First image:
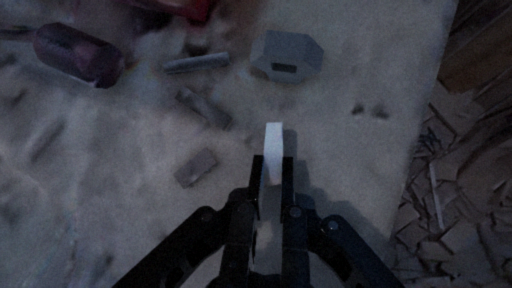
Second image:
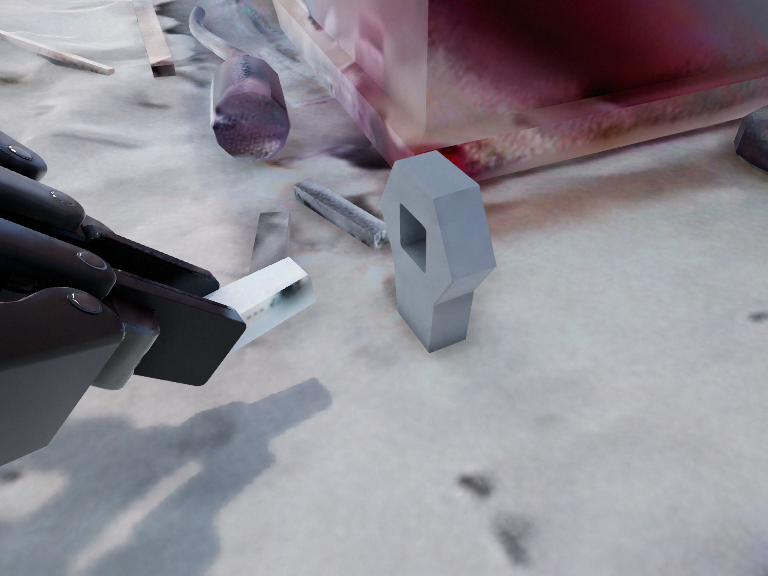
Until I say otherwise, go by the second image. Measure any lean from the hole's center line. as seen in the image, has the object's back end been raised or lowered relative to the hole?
it's been lowered.
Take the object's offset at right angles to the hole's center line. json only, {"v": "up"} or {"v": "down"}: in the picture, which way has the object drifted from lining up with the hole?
{"v": "down"}
